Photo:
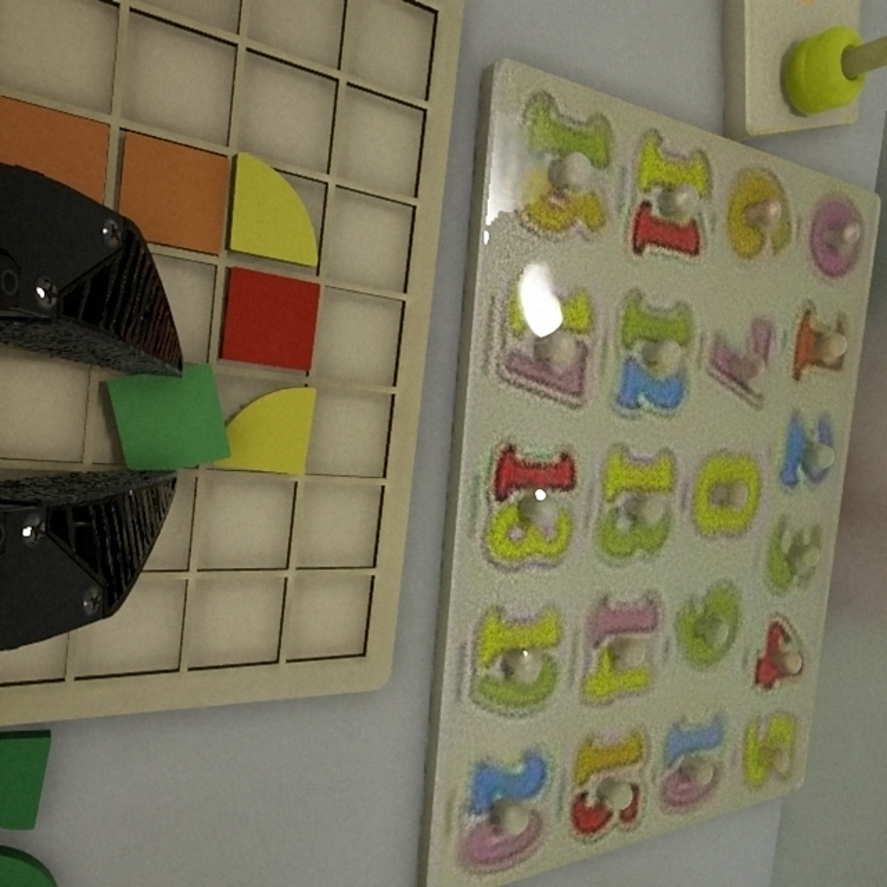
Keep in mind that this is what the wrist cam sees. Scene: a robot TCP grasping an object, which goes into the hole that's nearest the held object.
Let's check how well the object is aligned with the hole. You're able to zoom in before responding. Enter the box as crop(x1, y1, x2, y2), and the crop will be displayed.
crop(40, 290, 320, 570)
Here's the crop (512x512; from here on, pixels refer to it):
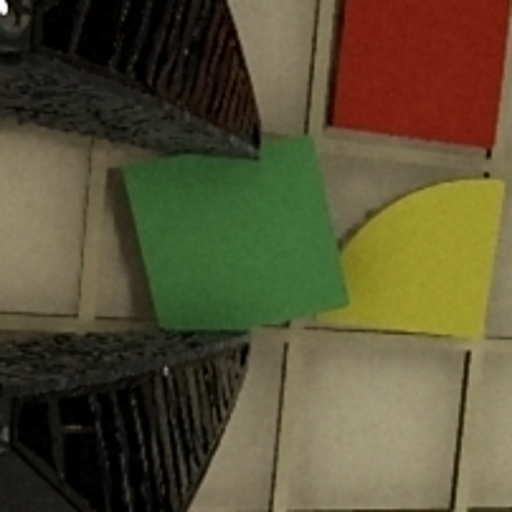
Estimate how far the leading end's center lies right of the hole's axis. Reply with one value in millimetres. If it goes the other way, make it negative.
4
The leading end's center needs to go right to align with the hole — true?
no
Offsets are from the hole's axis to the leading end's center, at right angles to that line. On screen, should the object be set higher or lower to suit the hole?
higher
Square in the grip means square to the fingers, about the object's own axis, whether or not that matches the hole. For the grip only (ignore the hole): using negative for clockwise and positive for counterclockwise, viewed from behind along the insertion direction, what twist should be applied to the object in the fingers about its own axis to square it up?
-15°
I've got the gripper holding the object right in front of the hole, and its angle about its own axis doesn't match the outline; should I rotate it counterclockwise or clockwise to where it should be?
Rotate it 17° clockwise.
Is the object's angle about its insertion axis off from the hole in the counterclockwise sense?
Yes.
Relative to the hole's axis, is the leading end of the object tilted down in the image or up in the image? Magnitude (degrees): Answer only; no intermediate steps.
6° down
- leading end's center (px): [238, 238]
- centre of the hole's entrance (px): [203, 232]
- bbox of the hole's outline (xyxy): [92, 126, 308, 329]
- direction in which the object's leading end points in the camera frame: [-0.42, -0.02, 0.91]
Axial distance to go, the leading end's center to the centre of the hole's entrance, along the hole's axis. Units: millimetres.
Can't tell exactly when looking along the axis: roughly 0 to 9 mm. A look from the side would help.
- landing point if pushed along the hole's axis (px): [233, 236]
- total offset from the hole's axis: 4 mm
